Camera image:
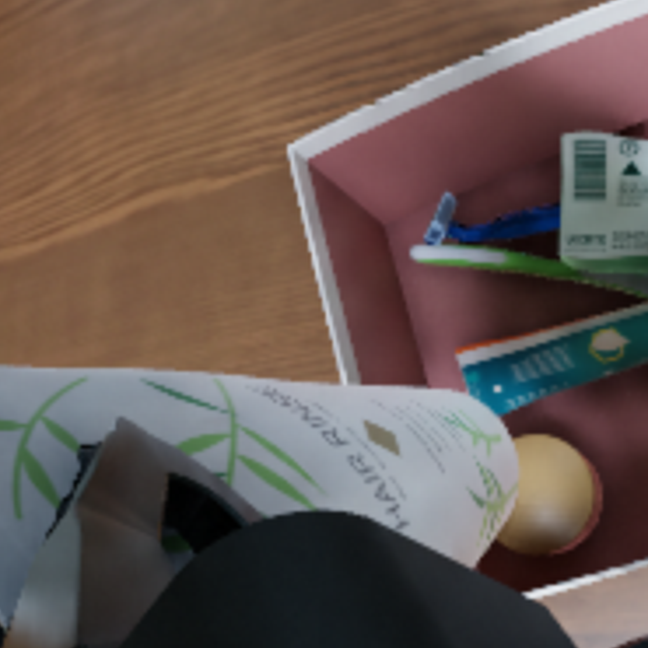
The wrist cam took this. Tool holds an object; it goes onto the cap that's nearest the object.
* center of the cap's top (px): [534, 494]
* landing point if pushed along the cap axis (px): [519, 497]
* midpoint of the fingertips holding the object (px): [122, 487]

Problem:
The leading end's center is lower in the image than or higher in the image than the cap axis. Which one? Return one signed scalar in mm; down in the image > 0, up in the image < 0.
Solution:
1
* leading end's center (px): [437, 473]

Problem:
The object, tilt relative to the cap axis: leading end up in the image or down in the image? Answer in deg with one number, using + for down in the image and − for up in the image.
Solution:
-10

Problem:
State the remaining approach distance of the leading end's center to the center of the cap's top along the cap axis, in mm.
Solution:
Unclear from nearly end-on: roughly 71 to 106 mm. A look from the side would settle it.

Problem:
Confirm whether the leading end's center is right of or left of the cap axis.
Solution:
left

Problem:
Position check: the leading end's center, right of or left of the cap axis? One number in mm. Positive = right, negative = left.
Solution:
-6
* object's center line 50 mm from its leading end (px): [388, 487]
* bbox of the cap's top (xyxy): [477, 433, 593, 554]
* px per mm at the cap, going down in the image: 2.6

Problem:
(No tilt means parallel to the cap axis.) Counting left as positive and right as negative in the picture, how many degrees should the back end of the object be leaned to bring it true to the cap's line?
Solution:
6°

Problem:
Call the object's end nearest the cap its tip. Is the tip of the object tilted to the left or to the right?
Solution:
The tip is tilted to the left.
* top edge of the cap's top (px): [533, 433]
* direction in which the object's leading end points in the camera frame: [0.29, -0.05, 0.96]
